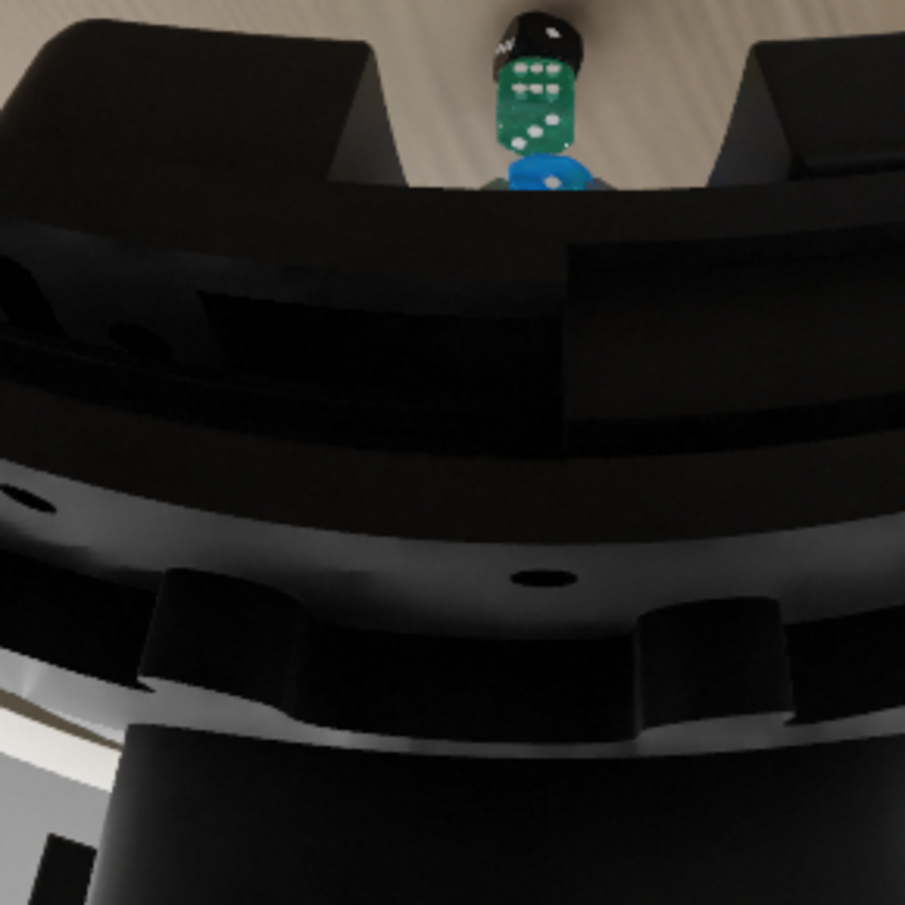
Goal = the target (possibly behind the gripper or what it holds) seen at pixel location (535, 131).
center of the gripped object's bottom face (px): x=545, y=176
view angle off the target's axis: 42 degrees
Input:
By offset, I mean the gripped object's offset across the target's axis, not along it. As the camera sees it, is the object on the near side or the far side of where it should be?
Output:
the far side
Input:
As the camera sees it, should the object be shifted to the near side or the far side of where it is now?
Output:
the near side
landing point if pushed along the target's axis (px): x=545, y=142
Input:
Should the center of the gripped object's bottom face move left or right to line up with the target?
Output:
left
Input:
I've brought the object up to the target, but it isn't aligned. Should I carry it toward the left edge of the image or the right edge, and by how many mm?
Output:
The left edge, 1.9 mm
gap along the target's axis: 9.1 mm
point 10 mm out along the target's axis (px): x=534, y=169
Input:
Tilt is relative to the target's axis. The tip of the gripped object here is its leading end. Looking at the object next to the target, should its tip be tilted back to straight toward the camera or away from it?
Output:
Its tip should be tilted back away from the camera.
